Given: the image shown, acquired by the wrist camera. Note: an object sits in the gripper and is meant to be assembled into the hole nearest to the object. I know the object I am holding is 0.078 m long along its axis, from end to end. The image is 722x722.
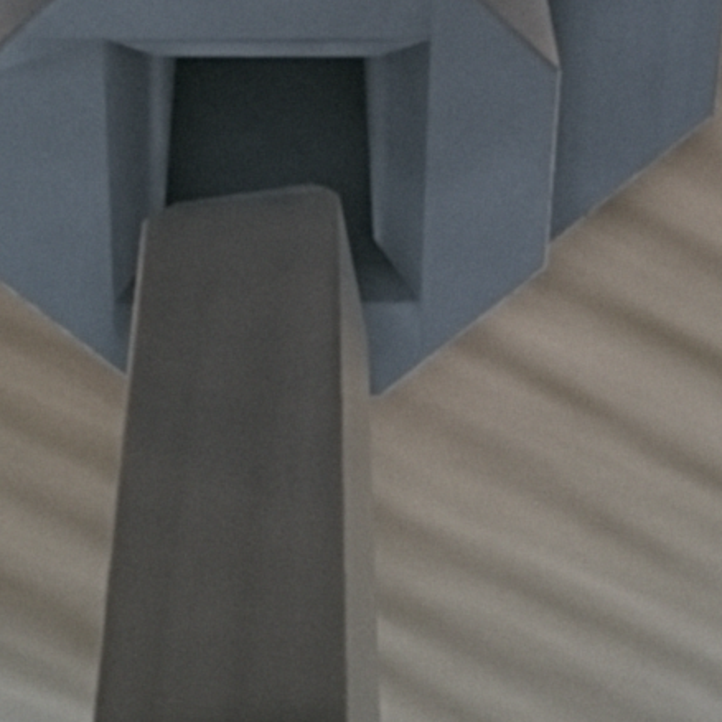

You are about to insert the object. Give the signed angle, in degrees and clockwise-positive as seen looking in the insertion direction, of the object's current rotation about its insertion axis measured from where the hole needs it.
-10°

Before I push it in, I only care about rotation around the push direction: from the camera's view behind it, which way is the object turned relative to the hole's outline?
Counterclockwise
